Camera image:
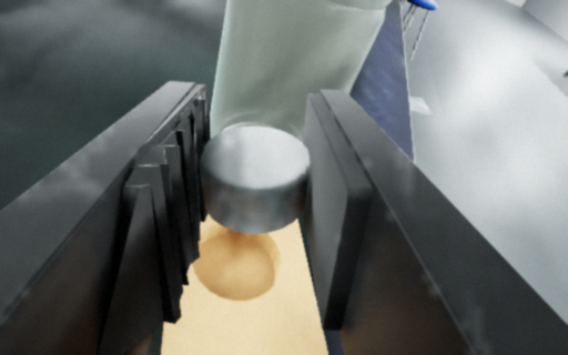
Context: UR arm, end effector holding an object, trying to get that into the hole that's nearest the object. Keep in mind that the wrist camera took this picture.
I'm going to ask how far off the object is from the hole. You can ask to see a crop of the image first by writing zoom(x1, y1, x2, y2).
zoom(110, 45, 420, 355)
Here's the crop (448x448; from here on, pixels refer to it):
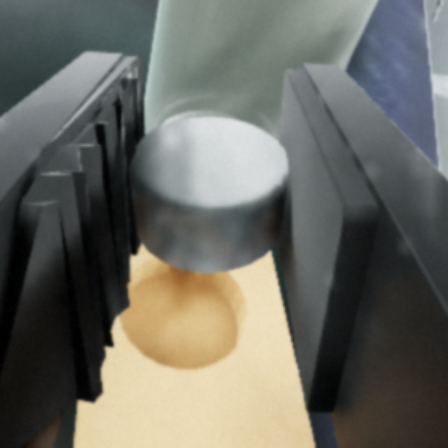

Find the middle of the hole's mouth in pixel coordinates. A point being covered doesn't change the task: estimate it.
(185, 305)

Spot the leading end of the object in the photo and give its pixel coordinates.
(209, 221)

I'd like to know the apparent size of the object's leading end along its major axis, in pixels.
146 px

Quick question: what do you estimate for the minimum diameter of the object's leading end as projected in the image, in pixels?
99 px

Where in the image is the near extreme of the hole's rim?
(164, 366)

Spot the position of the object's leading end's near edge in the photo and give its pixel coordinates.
(189, 275)

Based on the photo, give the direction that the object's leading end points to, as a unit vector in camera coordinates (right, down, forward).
[-0.07, 0.78, 0.62]

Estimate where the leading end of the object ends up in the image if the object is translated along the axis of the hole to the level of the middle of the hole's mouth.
(175, 321)

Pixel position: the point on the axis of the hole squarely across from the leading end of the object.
(220, 205)

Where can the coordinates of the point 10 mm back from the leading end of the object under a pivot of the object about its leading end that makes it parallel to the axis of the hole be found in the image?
(223, 180)

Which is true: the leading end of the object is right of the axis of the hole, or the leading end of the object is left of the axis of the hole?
Left

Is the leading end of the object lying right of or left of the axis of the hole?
Left

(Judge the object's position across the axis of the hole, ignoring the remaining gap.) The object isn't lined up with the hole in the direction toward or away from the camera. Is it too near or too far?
Too near

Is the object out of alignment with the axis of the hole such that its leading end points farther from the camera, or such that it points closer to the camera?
Closer

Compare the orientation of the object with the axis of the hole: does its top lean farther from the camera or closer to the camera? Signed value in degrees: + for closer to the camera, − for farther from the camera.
-4
